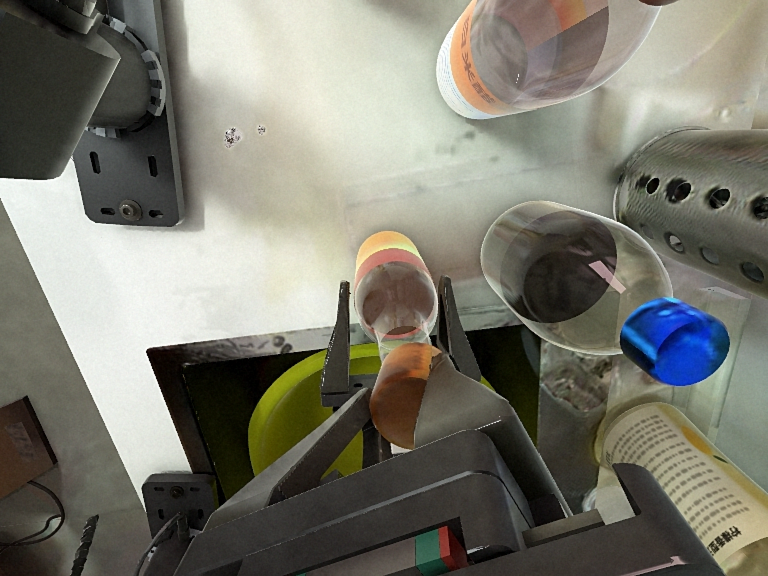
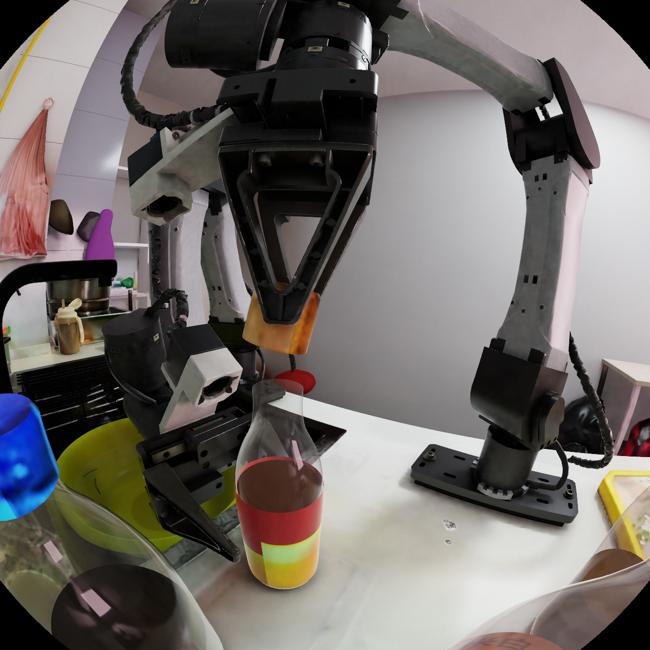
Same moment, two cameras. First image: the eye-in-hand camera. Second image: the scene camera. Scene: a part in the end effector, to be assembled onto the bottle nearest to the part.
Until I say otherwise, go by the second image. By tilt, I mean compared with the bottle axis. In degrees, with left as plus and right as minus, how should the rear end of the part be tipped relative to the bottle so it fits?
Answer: +13°

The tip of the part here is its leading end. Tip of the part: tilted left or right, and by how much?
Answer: Left by 13°

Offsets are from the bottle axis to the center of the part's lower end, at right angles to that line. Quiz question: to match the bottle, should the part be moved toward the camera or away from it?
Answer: Away from it

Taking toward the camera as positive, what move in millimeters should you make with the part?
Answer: -1.7 mm

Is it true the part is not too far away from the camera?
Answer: Yes

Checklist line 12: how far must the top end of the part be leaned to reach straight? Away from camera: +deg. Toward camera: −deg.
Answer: -3°

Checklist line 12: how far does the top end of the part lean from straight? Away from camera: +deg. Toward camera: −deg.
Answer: 3°

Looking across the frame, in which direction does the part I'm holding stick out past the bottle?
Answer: To the left.

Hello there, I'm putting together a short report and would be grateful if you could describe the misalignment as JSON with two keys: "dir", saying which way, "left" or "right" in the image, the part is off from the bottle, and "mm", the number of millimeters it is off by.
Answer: {"dir": "left", "mm": 1.8}

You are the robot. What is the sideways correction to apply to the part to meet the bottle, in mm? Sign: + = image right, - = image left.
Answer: +1.8 mm
